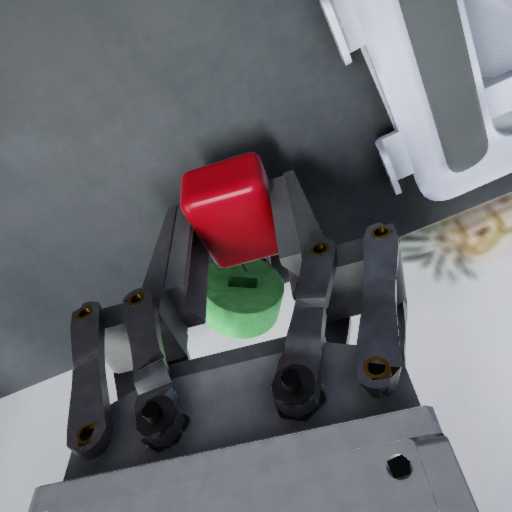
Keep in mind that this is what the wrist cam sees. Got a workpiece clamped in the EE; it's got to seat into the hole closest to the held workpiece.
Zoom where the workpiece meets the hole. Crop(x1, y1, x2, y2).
crop(190, 160, 350, 320)
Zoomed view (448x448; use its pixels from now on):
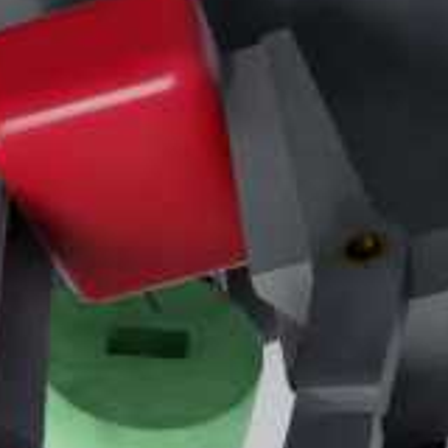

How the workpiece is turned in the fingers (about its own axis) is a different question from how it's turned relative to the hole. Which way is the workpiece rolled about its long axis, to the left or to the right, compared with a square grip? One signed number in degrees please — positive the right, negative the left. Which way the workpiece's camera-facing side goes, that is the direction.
-2

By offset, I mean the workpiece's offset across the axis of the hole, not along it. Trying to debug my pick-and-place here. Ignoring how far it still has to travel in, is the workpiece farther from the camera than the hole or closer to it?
Farther

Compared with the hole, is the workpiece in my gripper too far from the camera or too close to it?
It's too far from the camera.

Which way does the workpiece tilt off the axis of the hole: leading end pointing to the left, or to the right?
Right

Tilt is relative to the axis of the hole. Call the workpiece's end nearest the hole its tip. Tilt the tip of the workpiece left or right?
Left

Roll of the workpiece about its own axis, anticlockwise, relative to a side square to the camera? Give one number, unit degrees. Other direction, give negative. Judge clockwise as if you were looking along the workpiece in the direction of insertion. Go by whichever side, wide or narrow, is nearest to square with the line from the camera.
-16

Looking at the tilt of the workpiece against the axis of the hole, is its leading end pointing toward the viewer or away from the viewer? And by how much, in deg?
Away, 15°

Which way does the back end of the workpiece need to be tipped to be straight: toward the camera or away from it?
The back end needs to be tipped away from the camera.
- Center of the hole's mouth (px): (148, 342)
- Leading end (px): (190, 292)
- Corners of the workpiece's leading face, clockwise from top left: (152, 288), (225, 270), (229, 297), (155, 315)
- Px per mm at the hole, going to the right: 5.3
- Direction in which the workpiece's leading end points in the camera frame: [0.29, 0.57, 0.77]
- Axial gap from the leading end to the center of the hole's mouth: 11 mm
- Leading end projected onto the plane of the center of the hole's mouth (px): (182, 335)
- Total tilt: 27°
